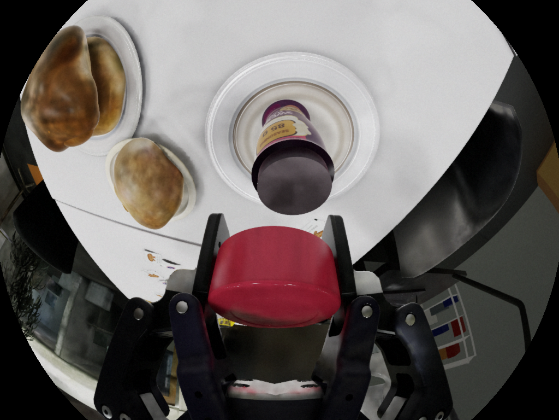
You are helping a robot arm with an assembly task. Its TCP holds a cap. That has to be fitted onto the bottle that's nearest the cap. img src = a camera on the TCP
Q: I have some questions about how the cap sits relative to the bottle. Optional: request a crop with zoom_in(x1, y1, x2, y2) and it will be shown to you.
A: zoom_in(160, 100, 410, 350)
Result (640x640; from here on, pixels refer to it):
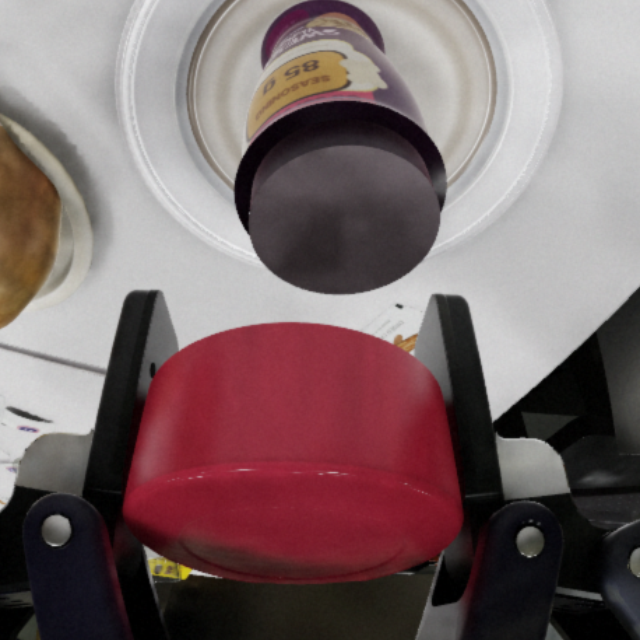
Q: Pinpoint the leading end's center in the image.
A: [295, 424]
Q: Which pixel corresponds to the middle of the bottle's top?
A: [345, 229]
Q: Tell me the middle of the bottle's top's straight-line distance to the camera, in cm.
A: 10.9 cm
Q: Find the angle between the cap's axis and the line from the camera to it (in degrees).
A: 57°
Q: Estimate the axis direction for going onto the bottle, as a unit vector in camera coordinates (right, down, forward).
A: [-0.02, -0.72, 0.69]
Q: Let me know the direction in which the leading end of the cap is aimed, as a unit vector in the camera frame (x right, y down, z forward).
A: [0.01, -0.65, 0.76]
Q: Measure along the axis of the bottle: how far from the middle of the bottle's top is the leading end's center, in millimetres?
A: 43.6 mm
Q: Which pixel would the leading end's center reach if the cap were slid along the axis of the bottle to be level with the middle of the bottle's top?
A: [294, 247]
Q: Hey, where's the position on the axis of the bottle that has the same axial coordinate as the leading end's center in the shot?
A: [364, 407]
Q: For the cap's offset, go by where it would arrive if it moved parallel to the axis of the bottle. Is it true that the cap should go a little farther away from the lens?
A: No
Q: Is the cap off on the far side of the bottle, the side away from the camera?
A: Yes
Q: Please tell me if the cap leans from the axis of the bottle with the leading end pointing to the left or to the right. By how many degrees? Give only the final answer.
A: right, 1°
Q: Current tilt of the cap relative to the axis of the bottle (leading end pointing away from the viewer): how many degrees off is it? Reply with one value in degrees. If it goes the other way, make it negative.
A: 5
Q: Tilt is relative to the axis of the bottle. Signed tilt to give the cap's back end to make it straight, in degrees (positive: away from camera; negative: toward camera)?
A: +5°
